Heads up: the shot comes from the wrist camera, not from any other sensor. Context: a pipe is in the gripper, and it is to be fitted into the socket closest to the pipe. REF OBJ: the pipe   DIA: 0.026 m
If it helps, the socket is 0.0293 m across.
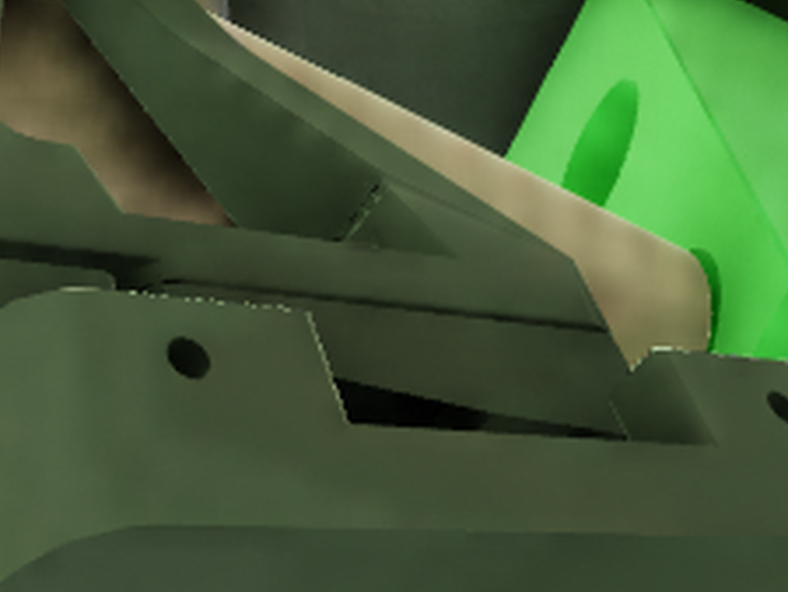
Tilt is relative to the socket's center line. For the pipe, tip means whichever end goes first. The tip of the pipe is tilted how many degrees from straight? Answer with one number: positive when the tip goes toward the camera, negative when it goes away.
-9°

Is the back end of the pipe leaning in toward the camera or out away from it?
toward
